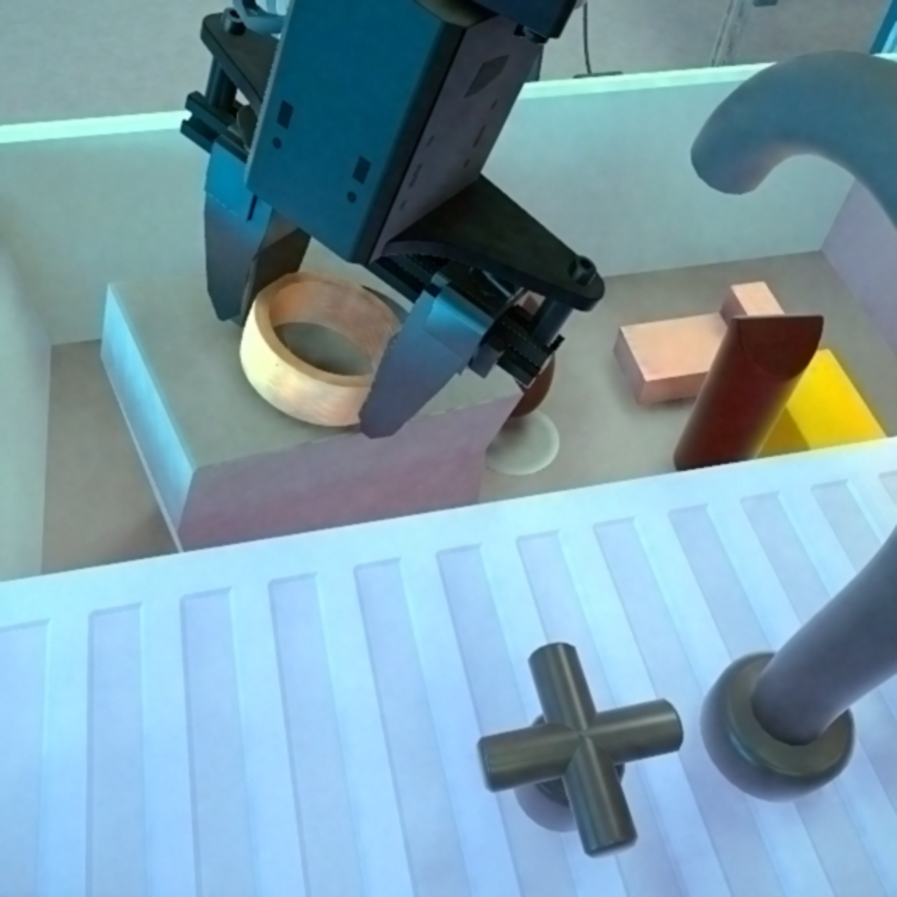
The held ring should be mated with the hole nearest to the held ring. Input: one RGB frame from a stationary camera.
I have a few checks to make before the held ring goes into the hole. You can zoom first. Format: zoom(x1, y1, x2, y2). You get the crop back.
zoom(120, 220, 580, 680)
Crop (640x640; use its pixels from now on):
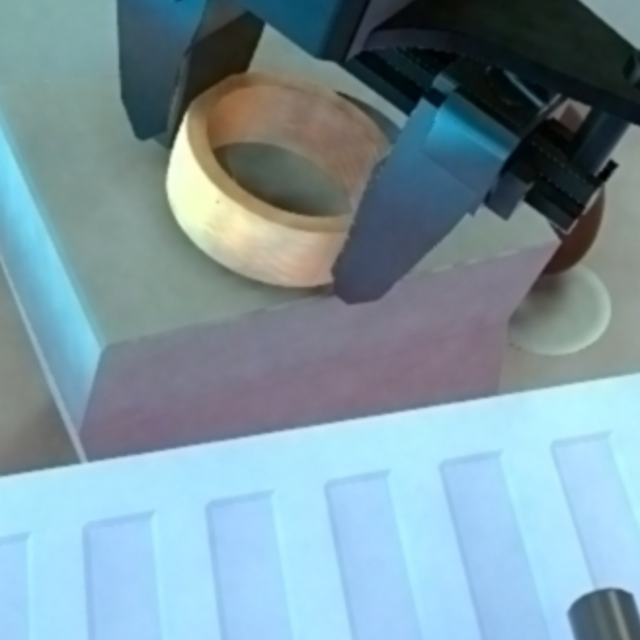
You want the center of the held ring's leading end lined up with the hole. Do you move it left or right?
Right
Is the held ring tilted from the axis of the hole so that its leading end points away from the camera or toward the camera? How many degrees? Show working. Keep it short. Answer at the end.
Leading end at (272, 204)
10 mm back along its center line: (288, 167)
If it were straight, that would be at (286, 169)
The difference has a component of 2.6 px away from the camera
At about 3.92 px/mm, that's 2.6 / 3.92 = 0.7 mm
Its tail end leans asin(0.7 / 10) = 4° that way, so its leading end points toward the camera
So: Toward, 4°
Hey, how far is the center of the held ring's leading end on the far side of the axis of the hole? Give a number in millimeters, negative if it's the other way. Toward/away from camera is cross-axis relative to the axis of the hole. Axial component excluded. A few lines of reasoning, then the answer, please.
Leading end at (272, 204), hole at (329, 162)
Gap along the axis ≈ 1.6 mm
Pushed straight in, it lands at (270, 210)
Its miss has a component of 66.6 px toward the camera
Scale that way ≈ 3.71 px/mm
Offset = 66.6 / 3.71 = 18.0 mm
So: -18.0
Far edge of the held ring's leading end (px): (300, 141)
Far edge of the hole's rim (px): (355, 97)
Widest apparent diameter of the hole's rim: 213 px
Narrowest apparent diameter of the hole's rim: 147 px
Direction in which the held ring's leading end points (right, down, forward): [-0.39, 0.61, 0.69]
